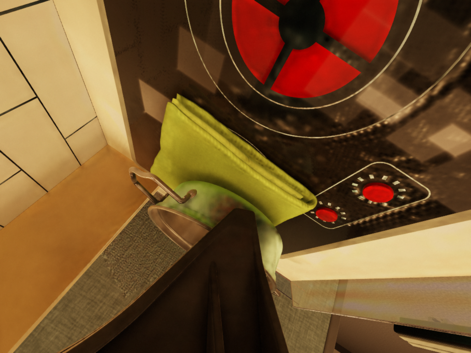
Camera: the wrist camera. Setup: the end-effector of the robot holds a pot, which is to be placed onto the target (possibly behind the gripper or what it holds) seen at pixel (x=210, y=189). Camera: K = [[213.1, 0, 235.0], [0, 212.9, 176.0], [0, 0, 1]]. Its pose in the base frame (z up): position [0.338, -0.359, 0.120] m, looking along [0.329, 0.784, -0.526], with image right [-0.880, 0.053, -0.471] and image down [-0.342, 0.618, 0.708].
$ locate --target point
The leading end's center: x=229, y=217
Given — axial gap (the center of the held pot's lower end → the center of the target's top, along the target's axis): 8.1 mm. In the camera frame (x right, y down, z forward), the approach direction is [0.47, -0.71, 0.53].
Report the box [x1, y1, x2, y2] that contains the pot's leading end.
[182, 179, 281, 249]

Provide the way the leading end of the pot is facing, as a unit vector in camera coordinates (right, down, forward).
[0.48, -0.71, 0.52]

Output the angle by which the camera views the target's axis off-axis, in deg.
65

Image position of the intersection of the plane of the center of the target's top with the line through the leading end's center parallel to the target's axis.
x=234, y=209

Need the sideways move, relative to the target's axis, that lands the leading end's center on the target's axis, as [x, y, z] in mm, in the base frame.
[18.8, -15.2, 0.0]

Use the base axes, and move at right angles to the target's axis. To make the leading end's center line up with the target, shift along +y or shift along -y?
-y

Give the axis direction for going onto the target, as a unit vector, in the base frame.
[0.00, 0.00, -1.00]

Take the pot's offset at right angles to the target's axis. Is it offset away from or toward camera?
Away
